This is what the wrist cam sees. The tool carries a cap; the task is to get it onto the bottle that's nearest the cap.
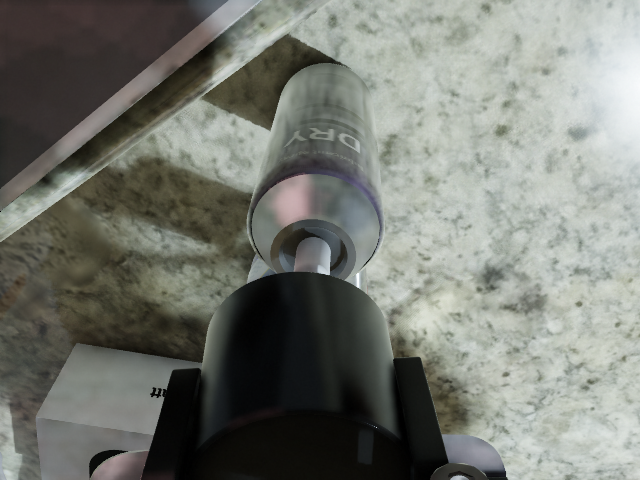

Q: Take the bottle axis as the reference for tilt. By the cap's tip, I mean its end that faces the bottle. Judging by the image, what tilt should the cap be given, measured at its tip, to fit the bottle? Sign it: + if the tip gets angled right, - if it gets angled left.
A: 5°

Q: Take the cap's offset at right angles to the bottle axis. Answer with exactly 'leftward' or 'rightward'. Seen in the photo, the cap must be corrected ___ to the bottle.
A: rightward
